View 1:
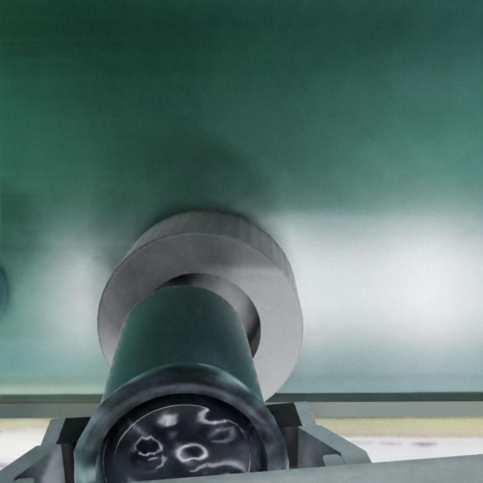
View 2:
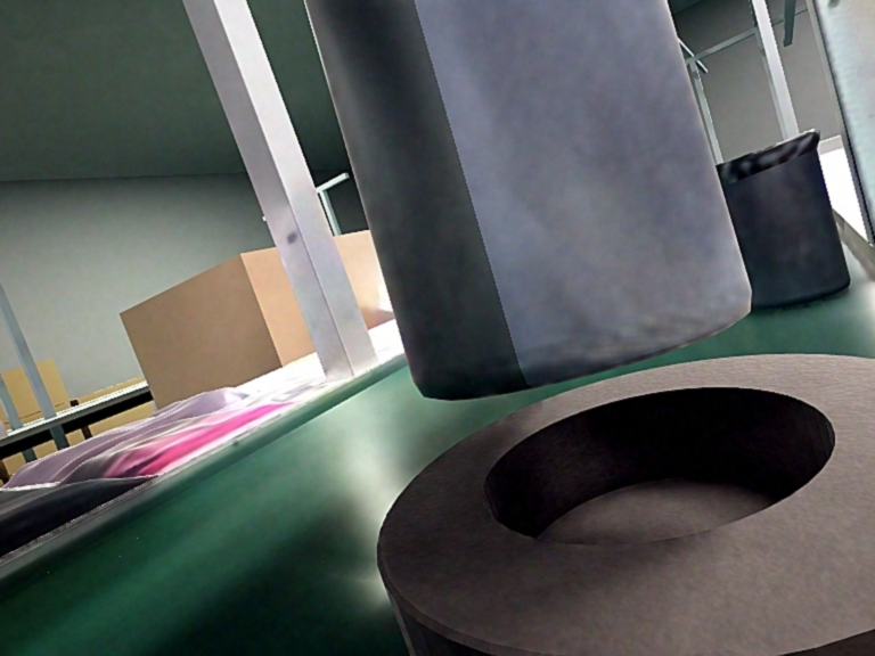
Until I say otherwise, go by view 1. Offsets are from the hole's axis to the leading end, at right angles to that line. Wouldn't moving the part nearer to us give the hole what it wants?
No
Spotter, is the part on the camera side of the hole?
Yes
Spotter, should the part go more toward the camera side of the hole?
No
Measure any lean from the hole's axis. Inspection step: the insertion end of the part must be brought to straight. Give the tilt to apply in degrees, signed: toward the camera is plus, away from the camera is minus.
2.9°
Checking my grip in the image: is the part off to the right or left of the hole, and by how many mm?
Left, 7 mm
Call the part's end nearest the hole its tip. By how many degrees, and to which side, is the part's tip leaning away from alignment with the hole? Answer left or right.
6.2 degrees, left
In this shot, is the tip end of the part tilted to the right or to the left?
It's tilted to the left.
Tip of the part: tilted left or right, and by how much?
Left by 6.2°
